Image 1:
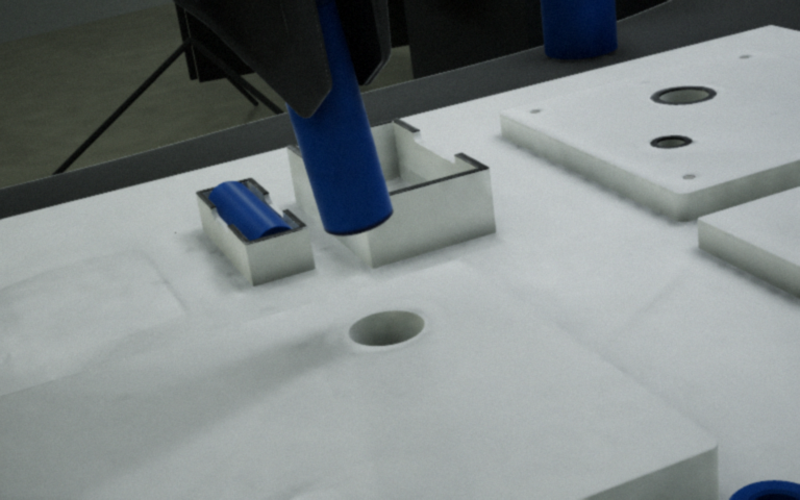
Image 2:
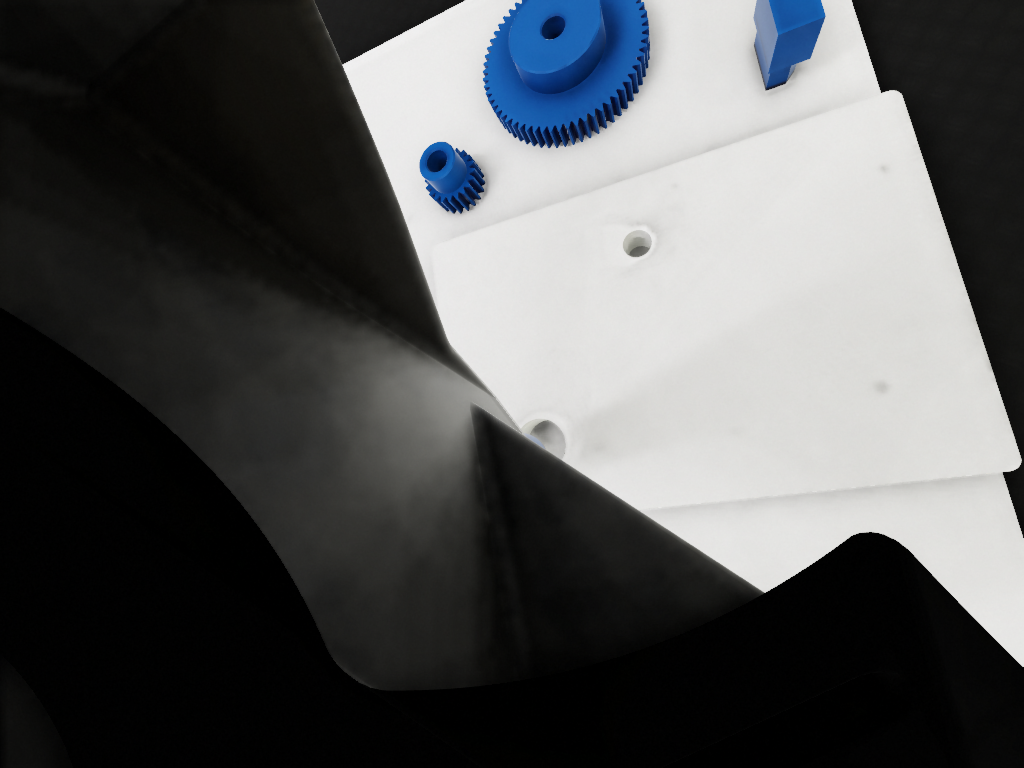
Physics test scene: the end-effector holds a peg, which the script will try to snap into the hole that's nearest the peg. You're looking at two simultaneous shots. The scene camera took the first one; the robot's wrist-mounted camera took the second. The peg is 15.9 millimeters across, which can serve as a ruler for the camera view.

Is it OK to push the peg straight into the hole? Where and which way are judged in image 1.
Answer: Not yet. Tilt the peg's tail end 7° to the right, pivoting on its leading end. Move the peg 2 mm to the right and 3 mm toward the viewer. Then push it straight in.
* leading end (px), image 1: [359, 221]
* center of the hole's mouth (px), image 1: [386, 327]
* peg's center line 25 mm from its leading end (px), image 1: [328, 115]
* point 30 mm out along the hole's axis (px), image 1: [368, 204]
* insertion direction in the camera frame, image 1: [0.13, 0.91, 0.38]
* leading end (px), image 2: [521, 461]
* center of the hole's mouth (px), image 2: [540, 444]
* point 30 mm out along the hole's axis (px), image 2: [508, 448]
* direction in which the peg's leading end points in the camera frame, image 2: [0.23, 0.08, 0.97]
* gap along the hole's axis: 25 mm
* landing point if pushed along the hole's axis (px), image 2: [545, 456]
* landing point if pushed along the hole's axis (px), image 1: [374, 322]
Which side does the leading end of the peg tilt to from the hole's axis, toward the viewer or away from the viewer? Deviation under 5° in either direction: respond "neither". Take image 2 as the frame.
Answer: away
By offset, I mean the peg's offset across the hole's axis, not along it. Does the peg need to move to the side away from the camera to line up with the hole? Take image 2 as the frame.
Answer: Yes
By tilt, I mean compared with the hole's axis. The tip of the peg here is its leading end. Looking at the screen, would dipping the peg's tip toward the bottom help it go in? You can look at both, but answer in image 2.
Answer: Yes
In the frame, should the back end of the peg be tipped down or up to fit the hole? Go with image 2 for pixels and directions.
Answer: up
